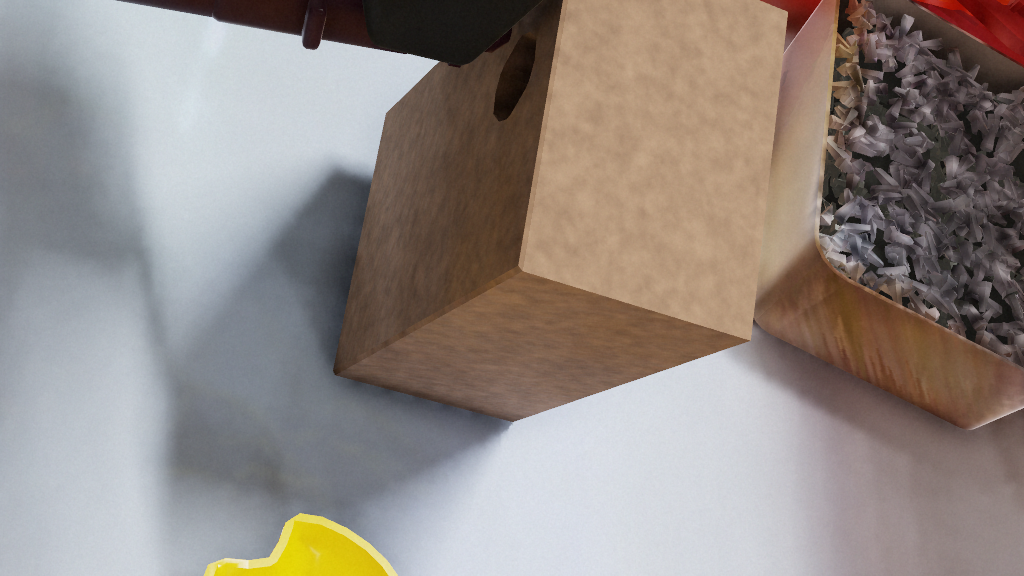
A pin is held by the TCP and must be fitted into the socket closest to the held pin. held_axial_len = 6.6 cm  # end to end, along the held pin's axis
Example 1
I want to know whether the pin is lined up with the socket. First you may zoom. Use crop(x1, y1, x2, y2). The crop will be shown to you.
crop(230, 0, 600, 370)
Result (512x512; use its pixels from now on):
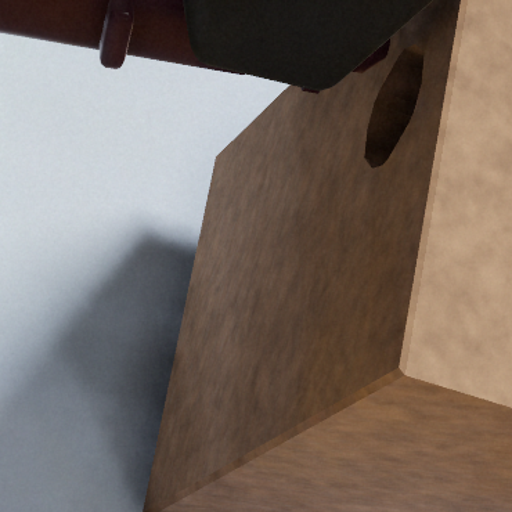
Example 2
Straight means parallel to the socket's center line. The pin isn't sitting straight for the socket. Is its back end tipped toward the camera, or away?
Away
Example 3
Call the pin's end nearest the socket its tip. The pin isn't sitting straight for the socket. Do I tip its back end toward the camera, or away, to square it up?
Toward
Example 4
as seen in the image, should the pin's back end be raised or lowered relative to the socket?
it should be raised.
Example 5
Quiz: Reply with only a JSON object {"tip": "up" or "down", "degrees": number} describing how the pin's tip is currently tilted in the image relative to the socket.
{"tip": "up", "degrees": 9.5}
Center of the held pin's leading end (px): x=386, y=47
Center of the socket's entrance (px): x=393, y=106
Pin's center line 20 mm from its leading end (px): x=187, y=10
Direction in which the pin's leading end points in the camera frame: [0.96, 0.13, 0.26]
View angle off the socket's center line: 71.8 degrees
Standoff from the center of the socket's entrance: 2.5 mm
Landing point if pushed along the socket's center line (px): x=409, y=55
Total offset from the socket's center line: 5.3 mm
